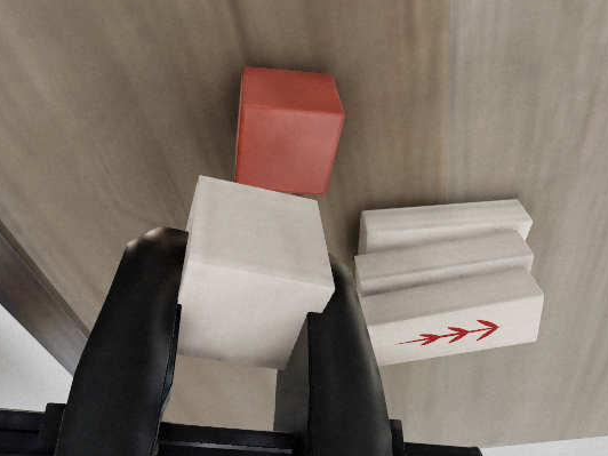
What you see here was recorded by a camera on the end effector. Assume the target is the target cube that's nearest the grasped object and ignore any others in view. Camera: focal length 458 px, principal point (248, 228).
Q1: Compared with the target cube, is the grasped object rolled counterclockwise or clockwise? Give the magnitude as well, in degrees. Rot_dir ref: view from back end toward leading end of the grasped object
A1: clockwise, 10°

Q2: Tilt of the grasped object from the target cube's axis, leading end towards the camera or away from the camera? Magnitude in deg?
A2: away, 1°

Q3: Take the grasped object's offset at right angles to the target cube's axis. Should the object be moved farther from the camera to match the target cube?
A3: No

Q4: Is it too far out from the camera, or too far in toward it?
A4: Too far out from the camera, 3 mm.

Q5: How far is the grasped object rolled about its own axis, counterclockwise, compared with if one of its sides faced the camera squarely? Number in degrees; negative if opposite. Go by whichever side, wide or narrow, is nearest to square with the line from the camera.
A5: -15

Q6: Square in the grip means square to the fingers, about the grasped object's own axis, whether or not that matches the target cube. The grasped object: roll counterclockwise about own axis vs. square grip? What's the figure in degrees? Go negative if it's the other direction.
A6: -6

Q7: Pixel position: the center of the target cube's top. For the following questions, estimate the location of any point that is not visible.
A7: (286, 154)

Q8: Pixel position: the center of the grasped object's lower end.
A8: (243, 232)

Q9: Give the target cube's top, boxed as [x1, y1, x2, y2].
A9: [233, 104, 346, 196]

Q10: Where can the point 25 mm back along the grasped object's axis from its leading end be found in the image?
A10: (244, 310)

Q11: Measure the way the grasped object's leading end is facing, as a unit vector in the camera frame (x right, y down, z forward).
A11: [-0.01, -0.64, 0.77]

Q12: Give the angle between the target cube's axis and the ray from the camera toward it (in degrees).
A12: 32°

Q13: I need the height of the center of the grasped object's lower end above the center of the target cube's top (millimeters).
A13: 30 mm

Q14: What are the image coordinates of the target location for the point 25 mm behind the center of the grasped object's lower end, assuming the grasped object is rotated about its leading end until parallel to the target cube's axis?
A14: (242, 311)

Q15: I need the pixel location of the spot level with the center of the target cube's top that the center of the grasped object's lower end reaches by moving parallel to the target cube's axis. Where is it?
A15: (244, 166)

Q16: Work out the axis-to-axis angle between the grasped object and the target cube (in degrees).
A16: 1°

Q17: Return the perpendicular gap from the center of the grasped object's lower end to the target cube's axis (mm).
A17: 13 mm
